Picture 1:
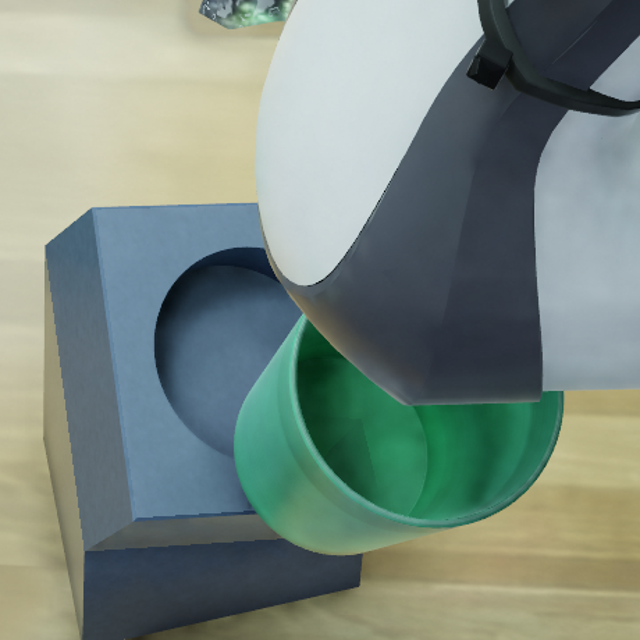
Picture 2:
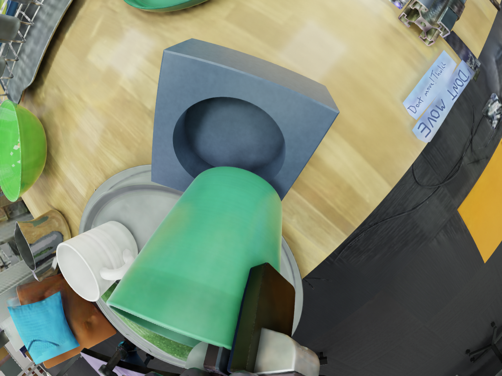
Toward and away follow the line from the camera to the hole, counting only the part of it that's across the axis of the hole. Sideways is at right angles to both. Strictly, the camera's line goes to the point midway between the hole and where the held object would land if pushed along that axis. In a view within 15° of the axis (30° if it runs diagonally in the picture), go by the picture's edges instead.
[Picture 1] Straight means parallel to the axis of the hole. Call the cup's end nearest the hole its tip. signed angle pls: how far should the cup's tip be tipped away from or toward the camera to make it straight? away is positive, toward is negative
-5.9°
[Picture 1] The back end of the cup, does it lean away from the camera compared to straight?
No
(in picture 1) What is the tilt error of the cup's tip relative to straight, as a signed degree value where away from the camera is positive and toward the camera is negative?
+5.9°
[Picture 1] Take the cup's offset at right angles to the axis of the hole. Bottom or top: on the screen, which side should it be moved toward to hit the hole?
top
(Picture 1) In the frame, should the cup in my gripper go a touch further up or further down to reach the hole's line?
up
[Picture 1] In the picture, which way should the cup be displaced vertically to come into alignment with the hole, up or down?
Up
